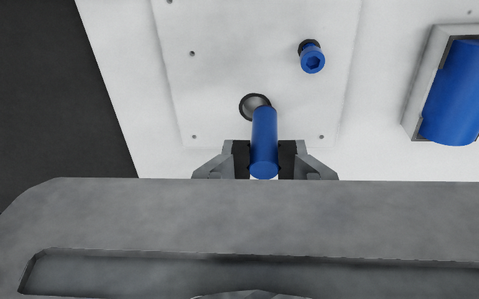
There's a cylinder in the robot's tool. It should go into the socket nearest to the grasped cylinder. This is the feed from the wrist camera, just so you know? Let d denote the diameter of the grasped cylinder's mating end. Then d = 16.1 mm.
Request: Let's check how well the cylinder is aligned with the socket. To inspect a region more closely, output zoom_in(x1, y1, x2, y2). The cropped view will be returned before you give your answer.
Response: zoom_in(220, 80, 330, 190)
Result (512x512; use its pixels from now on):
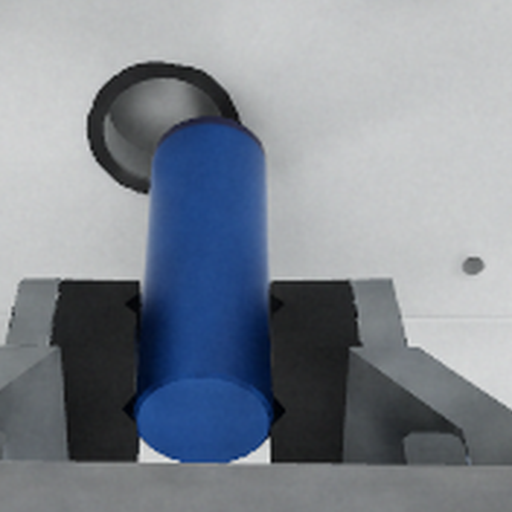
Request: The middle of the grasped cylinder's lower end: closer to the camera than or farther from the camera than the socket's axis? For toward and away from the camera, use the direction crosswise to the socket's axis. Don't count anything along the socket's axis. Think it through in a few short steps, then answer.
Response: Leading end at [209, 161], socket at [163, 132]
Gap along the axis ≈ 3.5 mm
Pushed straight in, it lands at [209, 148]
Its miss has a component of 14.6 px farther from the camera
Scale that way ≈ 6.1 px/mm
Offset = 14.6 / 6.1 = 2.4 mm
=> Farther
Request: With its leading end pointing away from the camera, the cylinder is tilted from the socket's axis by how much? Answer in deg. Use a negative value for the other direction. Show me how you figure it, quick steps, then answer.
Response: If it were straight, the cylinder would be seen about 31° from end-on
It's seen about 36° from end-on
Its back end leans 36 - 31 = 5° farther from the camera, so its leading end points closer to the camera
=> -5
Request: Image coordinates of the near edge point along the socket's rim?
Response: [165, 77]
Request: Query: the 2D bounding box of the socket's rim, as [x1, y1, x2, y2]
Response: [103, 78, 224, 182]
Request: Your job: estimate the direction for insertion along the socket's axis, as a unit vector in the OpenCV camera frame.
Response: [0.08, -0.61, 0.79]
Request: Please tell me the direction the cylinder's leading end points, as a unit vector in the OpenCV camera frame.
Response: [0.08, -0.68, 0.73]
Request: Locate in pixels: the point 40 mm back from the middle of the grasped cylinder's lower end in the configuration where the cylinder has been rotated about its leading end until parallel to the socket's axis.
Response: [205, 336]
